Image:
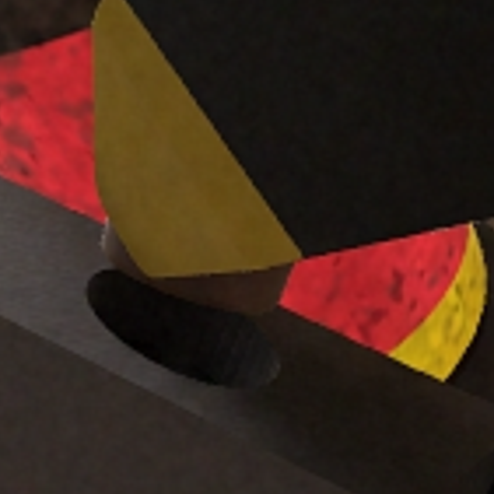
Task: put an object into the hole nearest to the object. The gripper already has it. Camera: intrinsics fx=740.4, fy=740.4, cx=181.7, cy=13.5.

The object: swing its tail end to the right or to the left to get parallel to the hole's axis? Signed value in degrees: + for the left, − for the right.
-5
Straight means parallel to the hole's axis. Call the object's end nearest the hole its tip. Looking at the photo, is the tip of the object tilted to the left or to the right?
To the right.
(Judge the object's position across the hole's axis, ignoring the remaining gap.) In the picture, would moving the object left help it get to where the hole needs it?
No
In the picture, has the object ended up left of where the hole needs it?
Yes
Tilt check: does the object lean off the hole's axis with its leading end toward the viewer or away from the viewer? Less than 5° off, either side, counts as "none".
Toward
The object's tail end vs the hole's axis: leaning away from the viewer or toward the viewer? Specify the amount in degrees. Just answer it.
9° away
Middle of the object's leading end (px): (187, 278)
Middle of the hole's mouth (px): (182, 321)
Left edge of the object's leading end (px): (100, 248)
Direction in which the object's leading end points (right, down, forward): [-0.30, 0.95, -0.12]
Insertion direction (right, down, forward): [-0.36, 0.93, 0.04]
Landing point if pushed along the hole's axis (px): (172, 315)
